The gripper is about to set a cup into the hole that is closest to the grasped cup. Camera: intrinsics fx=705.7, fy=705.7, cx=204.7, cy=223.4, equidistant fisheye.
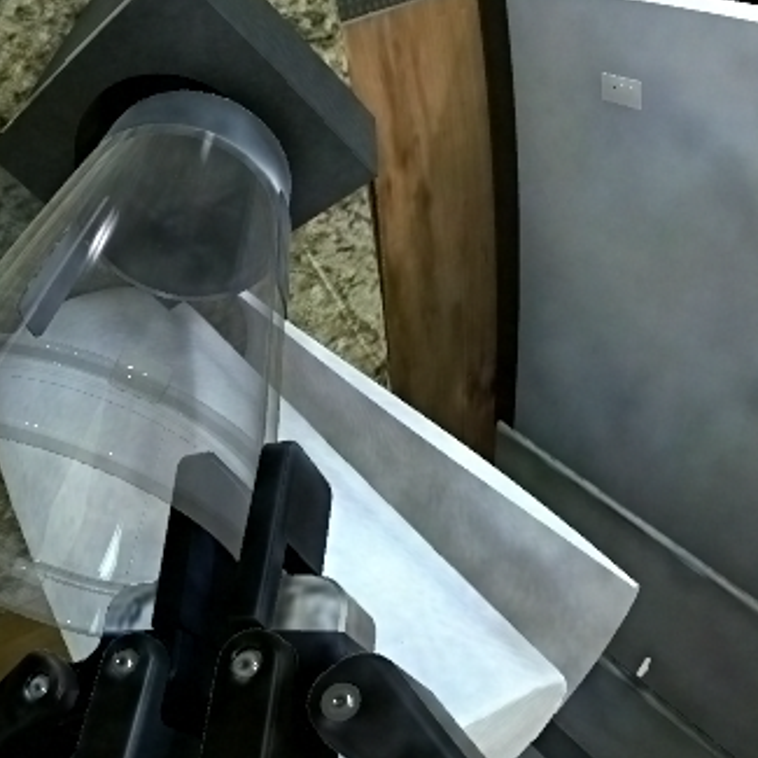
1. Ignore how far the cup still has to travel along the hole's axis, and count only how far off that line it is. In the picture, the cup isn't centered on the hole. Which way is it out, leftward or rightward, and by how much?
Rightward, 11.2 mm
